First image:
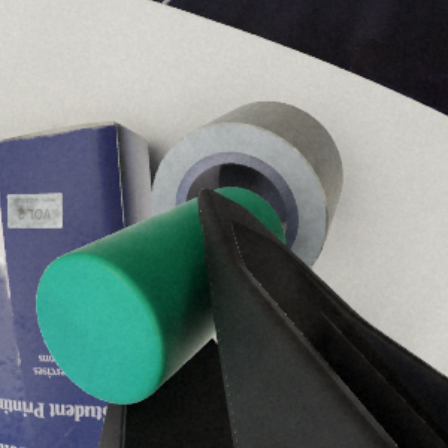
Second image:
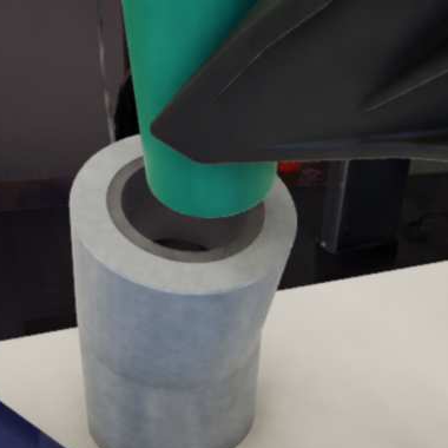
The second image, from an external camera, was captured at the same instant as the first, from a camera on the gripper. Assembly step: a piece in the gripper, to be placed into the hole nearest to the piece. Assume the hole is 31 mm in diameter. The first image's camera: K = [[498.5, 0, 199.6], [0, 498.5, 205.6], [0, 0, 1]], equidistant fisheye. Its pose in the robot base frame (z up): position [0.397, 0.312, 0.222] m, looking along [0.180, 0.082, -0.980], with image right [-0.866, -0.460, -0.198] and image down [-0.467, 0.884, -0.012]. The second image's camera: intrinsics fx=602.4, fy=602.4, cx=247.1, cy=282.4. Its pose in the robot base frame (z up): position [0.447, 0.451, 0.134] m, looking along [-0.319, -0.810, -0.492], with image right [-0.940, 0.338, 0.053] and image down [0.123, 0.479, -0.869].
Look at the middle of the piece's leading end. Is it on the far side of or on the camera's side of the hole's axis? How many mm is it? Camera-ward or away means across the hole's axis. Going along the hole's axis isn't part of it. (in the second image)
far side, 0.3 mm
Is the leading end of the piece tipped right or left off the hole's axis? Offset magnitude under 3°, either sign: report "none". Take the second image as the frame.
right
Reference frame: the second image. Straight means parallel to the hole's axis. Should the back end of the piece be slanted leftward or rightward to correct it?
It should be slanted rightward.
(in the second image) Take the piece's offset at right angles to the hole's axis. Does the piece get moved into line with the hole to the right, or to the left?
left
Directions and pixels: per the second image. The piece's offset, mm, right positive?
4.5 mm
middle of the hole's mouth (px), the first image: [234, 215]
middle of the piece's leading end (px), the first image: [236, 238]
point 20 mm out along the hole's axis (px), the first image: [211, 242]
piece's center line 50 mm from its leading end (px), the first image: [126, 308]
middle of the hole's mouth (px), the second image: [187, 202]
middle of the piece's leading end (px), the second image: [211, 174]
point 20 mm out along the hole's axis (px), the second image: [197, 134]
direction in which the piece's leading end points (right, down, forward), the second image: [-0.01, 0.63, 0.78]
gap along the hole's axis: 9.6 mm
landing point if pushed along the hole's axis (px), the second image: [206, 204]
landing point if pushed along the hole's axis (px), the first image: [246, 225]
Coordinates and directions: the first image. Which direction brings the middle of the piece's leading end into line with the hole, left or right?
left
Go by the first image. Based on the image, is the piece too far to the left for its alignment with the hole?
No
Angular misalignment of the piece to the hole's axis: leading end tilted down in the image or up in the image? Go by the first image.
down
